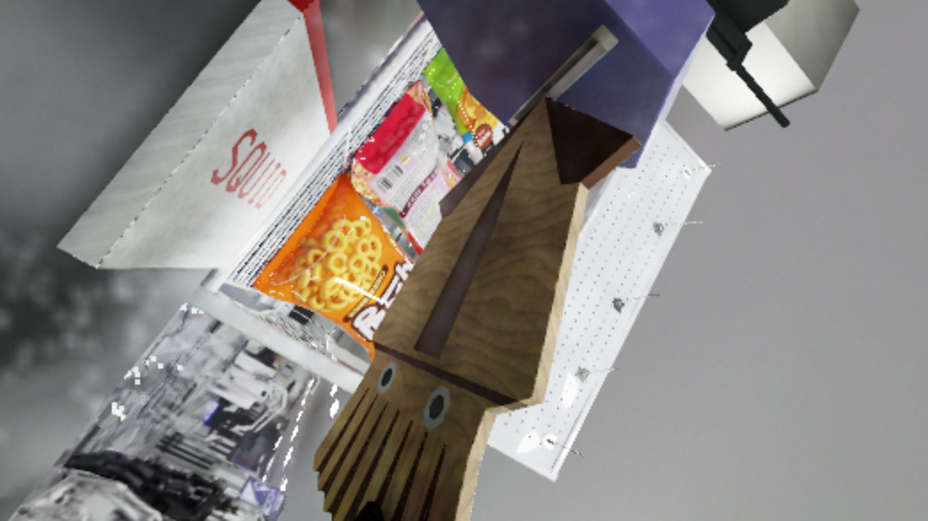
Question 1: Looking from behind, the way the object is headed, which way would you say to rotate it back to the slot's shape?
Counterclockwise.
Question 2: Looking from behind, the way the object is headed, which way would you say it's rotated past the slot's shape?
Clockwise.
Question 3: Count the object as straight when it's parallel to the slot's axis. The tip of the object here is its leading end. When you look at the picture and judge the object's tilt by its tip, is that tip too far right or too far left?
The tip is too far left.
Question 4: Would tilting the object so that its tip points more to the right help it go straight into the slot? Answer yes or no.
yes
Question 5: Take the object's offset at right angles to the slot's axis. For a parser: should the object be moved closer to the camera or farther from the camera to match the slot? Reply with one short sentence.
It should be moved closer to the camera.
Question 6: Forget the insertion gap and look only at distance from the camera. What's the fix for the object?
Move it toward the camera.
